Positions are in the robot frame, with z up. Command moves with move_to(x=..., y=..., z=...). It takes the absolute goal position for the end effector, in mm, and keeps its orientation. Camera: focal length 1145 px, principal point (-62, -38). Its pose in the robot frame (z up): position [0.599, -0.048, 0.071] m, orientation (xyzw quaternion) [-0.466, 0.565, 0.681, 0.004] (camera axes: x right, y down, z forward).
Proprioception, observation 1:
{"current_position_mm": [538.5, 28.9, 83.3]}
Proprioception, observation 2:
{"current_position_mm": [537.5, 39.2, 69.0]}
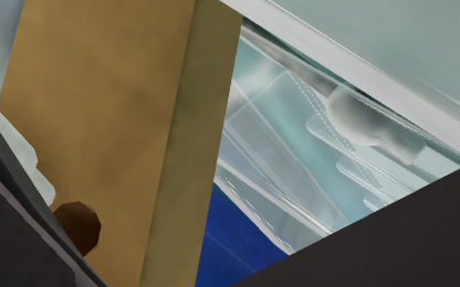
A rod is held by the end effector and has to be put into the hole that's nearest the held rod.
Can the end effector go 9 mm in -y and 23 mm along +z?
move_to(x=537.5, y=30.2, z=92.0)
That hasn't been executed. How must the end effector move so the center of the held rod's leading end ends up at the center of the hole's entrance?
move_to(x=530.6, y=38.9, z=69.8)
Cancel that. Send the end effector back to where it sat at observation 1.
move_to(x=538.5, y=28.9, z=83.3)
